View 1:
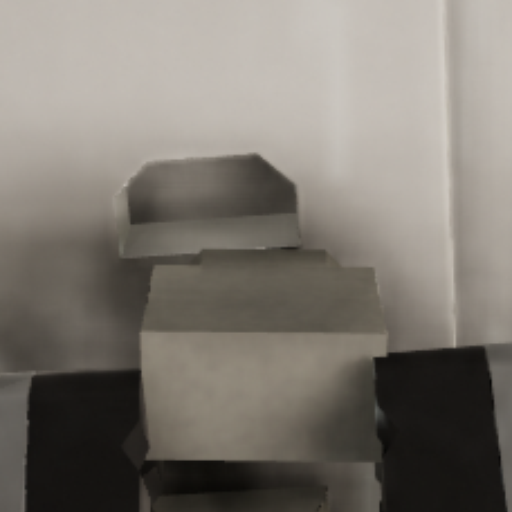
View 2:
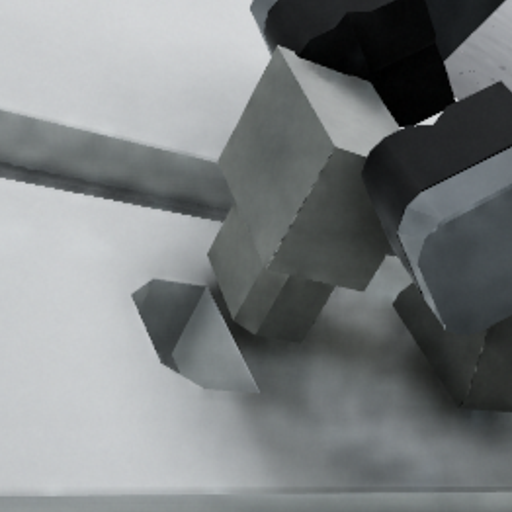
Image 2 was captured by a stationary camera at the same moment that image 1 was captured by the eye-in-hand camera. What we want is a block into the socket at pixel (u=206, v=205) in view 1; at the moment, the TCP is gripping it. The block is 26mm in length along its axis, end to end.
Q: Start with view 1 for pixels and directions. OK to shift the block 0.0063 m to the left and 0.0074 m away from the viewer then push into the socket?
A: No. That move goes the wrong way. Move the block 0.0063 m to the left and 0.0074 m toward the viewer. Then guide it straight in.
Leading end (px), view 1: (263, 286)
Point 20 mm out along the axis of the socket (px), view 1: (198, 272)
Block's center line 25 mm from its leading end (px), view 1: (263, 391)
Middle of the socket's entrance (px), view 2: (190, 332)
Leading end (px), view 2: (251, 293)
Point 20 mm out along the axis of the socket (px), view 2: (265, 188)
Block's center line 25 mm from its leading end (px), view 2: (348, 120)
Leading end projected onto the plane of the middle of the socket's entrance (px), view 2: (242, 310)
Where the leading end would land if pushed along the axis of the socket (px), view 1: (263, 276)
